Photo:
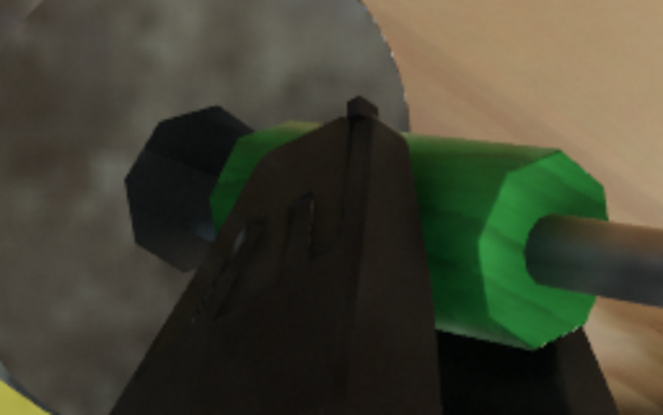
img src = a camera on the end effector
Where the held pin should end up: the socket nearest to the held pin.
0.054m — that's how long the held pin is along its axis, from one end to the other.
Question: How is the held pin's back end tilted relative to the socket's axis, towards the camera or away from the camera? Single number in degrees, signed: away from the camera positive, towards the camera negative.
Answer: 4
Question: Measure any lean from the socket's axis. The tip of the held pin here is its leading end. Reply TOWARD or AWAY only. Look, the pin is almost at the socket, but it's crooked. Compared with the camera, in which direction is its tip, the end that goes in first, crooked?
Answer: TOWARD
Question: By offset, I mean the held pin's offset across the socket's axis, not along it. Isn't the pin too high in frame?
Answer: Yes
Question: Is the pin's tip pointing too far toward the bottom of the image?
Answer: Yes
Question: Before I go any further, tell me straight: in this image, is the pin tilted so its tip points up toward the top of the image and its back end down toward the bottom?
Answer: No
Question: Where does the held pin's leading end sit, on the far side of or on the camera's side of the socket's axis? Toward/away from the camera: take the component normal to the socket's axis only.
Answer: Camera's side
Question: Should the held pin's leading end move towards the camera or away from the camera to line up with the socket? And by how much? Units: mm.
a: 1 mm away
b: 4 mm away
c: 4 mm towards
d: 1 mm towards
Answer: b
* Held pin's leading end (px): (276, 205)
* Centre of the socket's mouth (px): (200, 189)
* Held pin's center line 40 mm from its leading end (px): (653, 267)
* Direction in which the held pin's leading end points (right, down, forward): [-0.67, -0.08, 0.74]
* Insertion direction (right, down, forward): [-0.58, -0.18, 0.79]
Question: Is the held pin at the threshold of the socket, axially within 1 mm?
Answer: No
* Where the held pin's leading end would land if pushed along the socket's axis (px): (170, 164)
